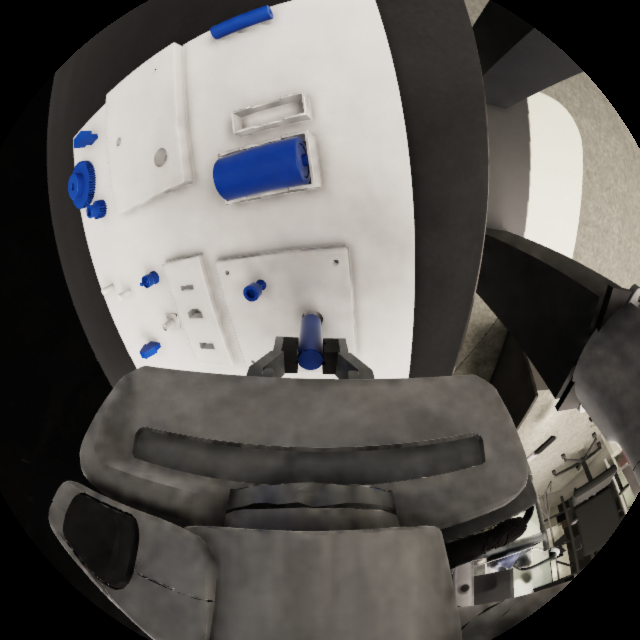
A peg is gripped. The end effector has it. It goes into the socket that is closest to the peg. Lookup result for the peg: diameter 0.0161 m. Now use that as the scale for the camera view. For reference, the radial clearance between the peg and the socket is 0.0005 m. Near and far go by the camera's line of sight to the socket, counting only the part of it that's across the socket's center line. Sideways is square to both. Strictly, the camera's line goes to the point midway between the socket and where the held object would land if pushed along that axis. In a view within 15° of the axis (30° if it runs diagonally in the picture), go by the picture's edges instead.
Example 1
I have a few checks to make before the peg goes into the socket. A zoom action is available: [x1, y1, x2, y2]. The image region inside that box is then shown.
[260, 270, 360, 370]
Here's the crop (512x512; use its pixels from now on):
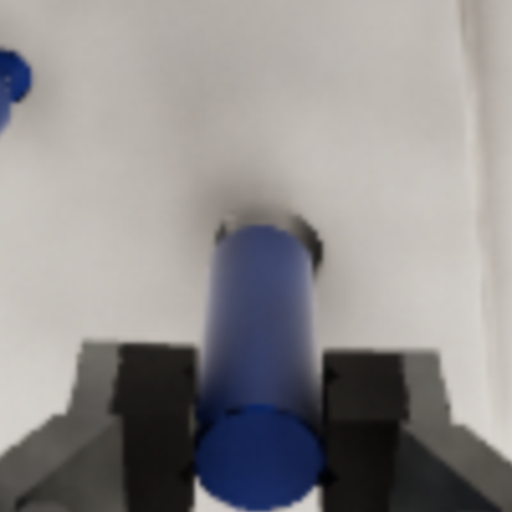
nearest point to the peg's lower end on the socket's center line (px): (261, 268)
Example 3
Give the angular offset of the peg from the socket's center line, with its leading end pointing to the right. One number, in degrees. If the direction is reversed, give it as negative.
-11
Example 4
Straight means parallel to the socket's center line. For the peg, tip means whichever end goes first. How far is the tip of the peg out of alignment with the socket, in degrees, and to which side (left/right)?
11 degrees, left
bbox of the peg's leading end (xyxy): [207, 223, 312, 316]
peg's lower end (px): (259, 271)
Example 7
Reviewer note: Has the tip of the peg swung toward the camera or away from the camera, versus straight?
The tip has swung 6° away from the camera.
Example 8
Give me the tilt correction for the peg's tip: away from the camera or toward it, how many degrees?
Toward the camera, 6°
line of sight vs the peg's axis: 28°
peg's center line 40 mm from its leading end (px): (258, 420)
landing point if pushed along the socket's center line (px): (266, 256)
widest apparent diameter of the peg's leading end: 105 px
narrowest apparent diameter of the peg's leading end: 93 px
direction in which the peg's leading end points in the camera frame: [-0.03, -0.46, 0.89]
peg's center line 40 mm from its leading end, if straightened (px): (188, 422)
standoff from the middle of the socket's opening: 5 mm
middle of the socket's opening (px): (268, 254)
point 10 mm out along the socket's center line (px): (253, 285)
